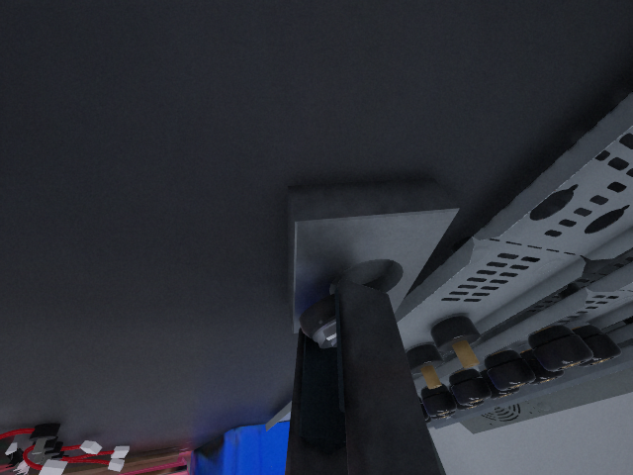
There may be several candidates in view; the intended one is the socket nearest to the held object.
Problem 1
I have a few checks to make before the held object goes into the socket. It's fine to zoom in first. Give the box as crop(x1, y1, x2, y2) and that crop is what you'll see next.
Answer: crop(170, 120, 450, 400)
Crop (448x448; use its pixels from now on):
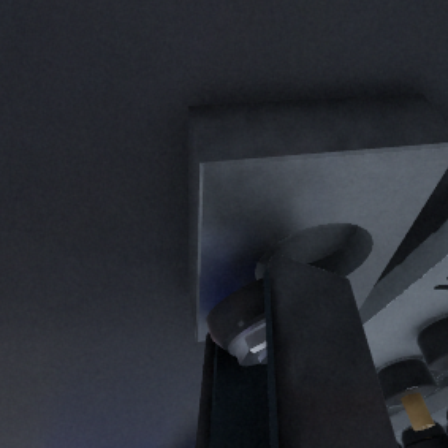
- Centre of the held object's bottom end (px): (255, 301)
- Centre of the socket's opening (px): (314, 261)
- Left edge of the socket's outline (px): (255, 279)
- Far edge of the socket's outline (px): (319, 288)
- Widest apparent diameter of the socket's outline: 122 px
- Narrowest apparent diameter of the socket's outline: 60 px
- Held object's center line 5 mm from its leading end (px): (263, 318)
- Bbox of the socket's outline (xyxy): [255, 222, 372, 292]
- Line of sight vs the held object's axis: 72°
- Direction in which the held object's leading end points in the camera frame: [-0.39, -0.74, 0.54]
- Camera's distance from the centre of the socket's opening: 11.9 cm
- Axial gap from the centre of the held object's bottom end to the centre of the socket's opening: 4 mm
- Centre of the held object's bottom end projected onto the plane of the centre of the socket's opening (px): (252, 288)
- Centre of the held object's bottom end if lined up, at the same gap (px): (319, 274)
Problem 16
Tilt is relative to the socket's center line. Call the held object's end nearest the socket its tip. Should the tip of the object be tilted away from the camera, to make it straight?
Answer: Yes
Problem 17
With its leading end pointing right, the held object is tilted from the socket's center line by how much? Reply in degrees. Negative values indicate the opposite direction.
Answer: -10
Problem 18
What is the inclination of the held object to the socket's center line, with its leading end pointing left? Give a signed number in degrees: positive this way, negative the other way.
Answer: 10
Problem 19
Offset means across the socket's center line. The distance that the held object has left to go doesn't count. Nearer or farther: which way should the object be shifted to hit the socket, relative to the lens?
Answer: Nearer
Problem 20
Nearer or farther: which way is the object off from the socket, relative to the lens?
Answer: Farther
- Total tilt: 13°
